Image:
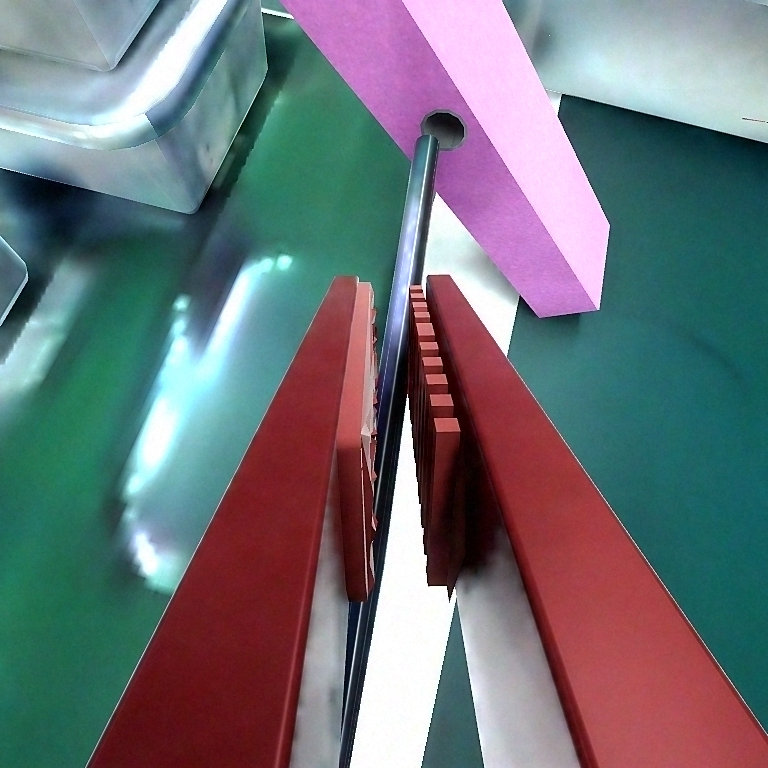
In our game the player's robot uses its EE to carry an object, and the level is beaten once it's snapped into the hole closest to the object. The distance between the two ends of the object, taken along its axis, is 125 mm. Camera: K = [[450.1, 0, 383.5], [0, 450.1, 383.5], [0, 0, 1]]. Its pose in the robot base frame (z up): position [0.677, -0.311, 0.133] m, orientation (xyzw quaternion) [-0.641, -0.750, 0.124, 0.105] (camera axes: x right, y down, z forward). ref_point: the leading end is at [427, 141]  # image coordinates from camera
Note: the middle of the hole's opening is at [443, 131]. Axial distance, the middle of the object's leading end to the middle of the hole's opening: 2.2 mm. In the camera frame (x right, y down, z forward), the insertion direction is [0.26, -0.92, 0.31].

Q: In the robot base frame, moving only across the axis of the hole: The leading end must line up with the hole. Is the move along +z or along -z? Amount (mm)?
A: +z, 1.5 mm
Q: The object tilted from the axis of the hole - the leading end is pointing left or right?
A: left
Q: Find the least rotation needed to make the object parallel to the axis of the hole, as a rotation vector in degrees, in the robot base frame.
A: [0, 1, -7]
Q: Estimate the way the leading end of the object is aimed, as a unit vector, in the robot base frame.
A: [-1.00, -0.01, -0.01]
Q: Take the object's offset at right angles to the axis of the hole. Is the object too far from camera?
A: Yes
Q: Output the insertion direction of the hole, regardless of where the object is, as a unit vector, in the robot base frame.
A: [-0.99, 0.10, 0.00]
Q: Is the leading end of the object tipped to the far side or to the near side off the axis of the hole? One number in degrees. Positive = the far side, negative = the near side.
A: +1
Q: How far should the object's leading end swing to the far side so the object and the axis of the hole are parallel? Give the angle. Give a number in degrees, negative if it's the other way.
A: -1
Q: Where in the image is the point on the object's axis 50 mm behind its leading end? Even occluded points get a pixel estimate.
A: [398, 344]
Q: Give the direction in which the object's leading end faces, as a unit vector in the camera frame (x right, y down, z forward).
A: [0.14, -0.93, 0.33]
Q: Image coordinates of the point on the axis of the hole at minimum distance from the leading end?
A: [441, 138]
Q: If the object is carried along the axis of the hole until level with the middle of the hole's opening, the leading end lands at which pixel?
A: [430, 134]
